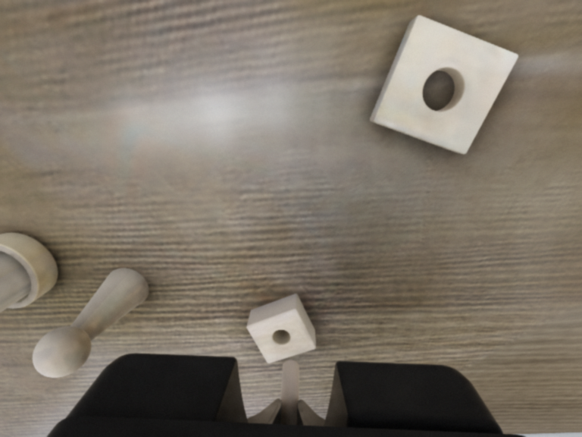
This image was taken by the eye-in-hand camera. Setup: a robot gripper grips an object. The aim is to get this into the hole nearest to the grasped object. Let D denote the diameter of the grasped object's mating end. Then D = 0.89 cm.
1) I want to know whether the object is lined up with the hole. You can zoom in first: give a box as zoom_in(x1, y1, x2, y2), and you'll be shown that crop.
zoom_in(250, 290, 380, 420)
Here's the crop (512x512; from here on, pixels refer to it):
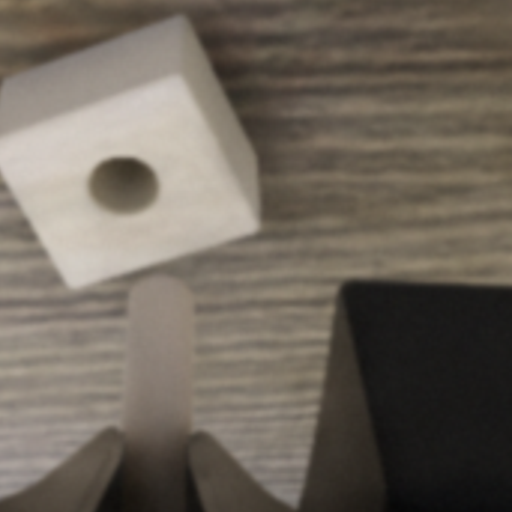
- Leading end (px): (161, 297)
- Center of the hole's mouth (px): (123, 187)
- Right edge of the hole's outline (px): (159, 190)
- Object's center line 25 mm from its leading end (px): (153, 469)
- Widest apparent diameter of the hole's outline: 70 px
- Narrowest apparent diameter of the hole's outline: 55 px
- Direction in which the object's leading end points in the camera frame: [0.04, -0.35, 0.94]
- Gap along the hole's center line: 0.80 cm
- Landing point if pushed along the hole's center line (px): (163, 252)
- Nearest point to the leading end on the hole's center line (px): (119, 230)
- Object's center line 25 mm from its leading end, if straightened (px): (153, 466)
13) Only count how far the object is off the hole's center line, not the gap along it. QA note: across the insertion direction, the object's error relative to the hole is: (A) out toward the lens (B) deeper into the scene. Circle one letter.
B
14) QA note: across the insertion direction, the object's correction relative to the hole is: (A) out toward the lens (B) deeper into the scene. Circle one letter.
A
